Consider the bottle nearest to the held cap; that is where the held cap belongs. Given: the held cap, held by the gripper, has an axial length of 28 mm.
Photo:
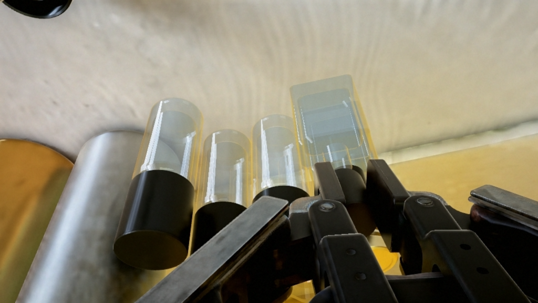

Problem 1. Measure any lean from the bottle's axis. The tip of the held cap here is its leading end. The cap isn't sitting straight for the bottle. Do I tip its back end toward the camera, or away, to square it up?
Away
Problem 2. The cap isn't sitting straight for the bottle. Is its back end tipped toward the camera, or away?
Toward
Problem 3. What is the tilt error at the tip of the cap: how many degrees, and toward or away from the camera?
17° away from the camera
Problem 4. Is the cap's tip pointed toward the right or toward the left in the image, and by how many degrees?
Toward the left, 4°
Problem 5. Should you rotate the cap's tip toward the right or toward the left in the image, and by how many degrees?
Toward the right, 4°
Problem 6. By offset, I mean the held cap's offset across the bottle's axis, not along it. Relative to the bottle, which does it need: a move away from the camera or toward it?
toward
